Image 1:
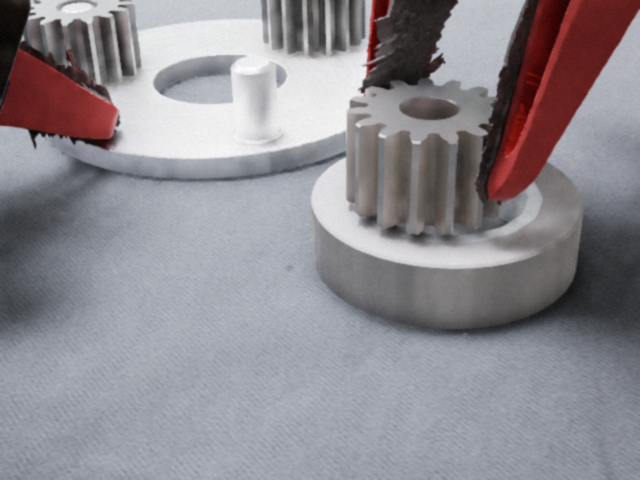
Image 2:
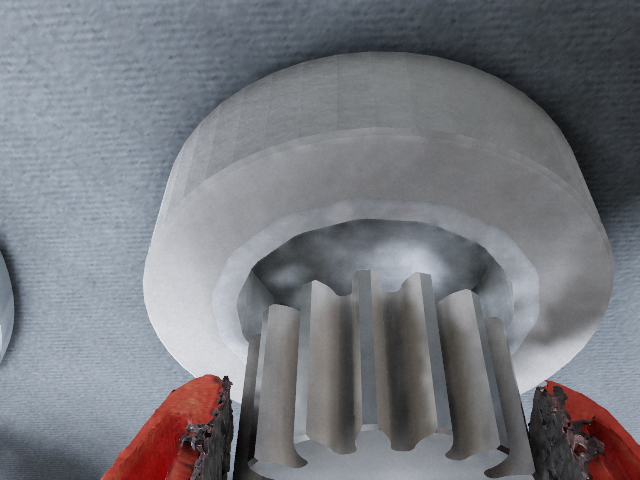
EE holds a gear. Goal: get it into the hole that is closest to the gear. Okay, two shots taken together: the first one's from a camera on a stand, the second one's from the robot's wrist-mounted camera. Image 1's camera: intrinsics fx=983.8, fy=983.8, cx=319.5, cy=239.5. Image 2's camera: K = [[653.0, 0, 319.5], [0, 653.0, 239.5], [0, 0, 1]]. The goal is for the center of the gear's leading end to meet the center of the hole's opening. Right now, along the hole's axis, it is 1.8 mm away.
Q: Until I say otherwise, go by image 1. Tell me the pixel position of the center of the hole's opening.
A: [445, 194]
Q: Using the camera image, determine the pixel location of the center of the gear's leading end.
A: [425, 196]
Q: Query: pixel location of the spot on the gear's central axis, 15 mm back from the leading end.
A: [427, 145]
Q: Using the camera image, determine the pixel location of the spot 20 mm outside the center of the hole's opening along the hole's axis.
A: [448, 126]
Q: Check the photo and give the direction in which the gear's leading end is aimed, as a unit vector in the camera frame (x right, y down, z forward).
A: [0.01, 0.86, 0.51]
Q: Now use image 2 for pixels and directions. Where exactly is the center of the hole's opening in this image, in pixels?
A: [374, 318]
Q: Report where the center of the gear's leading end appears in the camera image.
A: [376, 354]
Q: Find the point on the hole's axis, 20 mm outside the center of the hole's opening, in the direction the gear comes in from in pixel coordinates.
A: [380, 432]
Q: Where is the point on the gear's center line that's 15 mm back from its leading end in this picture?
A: [380, 436]
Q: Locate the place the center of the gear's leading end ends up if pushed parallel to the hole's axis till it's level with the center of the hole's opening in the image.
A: [375, 345]
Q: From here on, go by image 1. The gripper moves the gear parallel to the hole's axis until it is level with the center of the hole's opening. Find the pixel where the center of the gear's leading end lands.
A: [425, 202]
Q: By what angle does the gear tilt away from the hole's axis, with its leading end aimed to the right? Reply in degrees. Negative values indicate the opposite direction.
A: -1
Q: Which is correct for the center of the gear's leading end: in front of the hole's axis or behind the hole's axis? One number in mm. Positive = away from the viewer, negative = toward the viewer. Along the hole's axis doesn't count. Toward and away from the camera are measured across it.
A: -5
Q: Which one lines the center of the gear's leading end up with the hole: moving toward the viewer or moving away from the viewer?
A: away
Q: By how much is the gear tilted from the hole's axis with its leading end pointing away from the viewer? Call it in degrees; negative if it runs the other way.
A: -1
